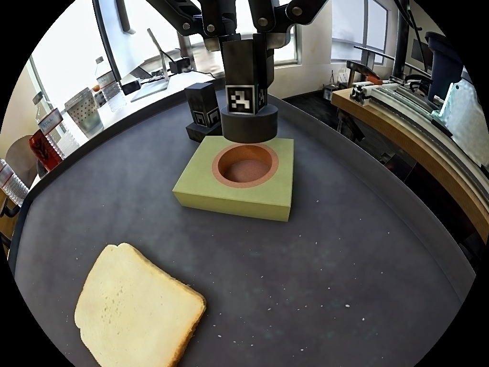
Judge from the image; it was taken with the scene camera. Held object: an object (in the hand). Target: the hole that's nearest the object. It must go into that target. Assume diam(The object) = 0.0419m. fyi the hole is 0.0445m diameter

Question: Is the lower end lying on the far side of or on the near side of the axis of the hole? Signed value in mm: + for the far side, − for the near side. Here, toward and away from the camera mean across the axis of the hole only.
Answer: 9.8

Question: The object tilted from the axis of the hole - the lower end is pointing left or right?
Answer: left

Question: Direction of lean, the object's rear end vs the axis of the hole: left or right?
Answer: right

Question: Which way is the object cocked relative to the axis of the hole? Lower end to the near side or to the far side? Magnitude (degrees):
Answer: 9° to the near side

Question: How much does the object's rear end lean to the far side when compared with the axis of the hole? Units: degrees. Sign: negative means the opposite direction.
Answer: 9
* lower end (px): (249,131)
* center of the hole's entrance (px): (244,161)
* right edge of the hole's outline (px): (272,158)
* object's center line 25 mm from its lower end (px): (248,100)
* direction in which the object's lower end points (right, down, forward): [0.04, 0.77, 0.64]
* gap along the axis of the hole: 21.3 mm
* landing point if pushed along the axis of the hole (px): (252,152)
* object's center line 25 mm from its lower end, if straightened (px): (246,102)
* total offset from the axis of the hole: 12.1 mm
